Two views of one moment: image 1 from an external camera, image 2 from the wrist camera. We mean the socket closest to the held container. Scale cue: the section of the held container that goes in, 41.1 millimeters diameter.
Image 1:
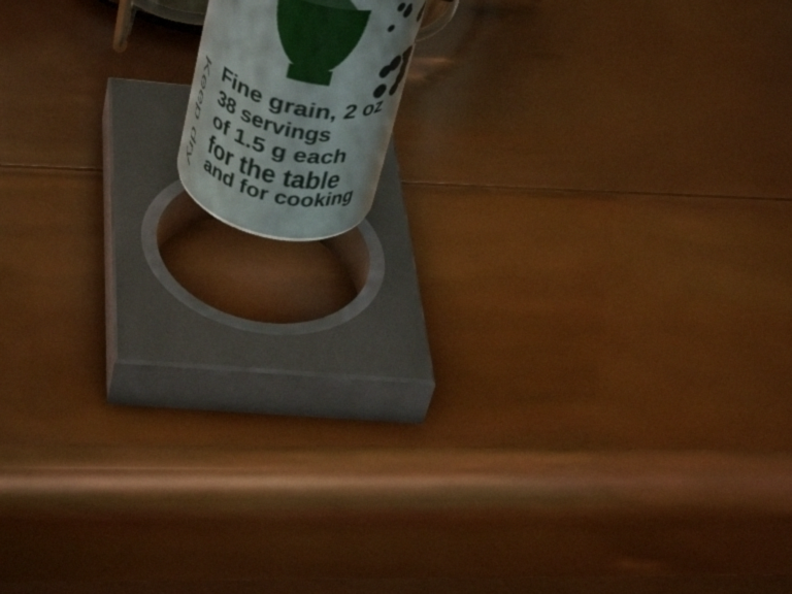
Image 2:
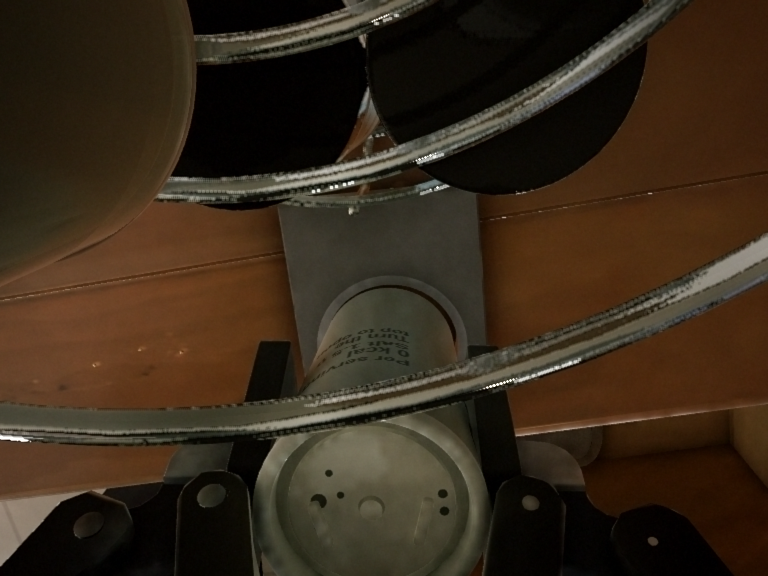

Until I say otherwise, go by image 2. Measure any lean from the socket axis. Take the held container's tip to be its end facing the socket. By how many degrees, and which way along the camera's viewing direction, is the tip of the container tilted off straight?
6° away from the camera
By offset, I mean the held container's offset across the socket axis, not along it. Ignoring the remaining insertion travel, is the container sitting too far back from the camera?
No.
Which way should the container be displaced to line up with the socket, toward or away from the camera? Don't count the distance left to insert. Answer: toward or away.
away
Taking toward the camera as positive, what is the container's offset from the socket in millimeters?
5.0 mm
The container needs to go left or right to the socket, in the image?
Right
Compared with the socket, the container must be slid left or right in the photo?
Right
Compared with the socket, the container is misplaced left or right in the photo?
Left
